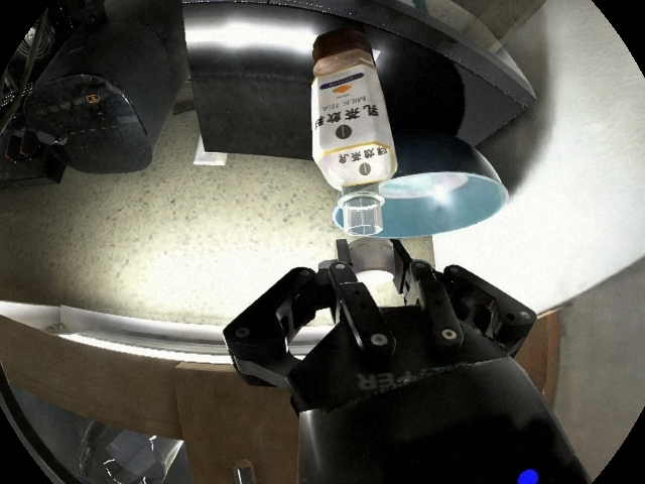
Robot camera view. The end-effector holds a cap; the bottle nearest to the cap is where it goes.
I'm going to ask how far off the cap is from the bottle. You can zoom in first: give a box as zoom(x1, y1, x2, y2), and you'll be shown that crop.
zoom(330, 200, 440, 310)
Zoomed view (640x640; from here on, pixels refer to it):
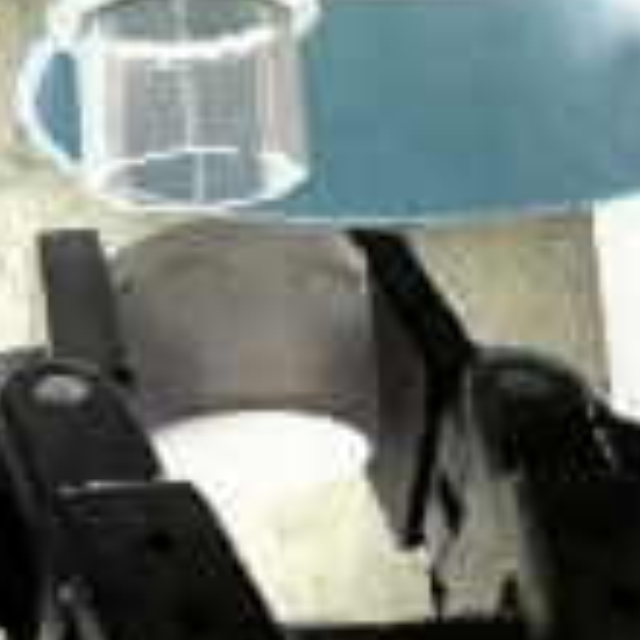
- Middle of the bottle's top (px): (196, 182)
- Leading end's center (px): (230, 276)
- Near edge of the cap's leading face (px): (227, 214)
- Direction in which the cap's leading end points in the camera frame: [0.01, -0.90, 0.43]
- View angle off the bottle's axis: 74°
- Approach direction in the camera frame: [-0.02, -0.97, 0.25]
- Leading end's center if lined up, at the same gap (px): (202, 278)
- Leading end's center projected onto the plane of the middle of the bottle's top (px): (223, 180)
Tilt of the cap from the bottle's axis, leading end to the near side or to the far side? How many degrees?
Far side, 12°
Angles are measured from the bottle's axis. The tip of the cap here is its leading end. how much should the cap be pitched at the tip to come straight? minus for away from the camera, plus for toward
+12°
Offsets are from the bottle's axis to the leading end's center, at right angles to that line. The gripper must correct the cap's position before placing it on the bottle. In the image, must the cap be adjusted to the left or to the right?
To the left
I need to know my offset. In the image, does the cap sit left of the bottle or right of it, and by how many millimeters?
Right of it, 3.3 mm
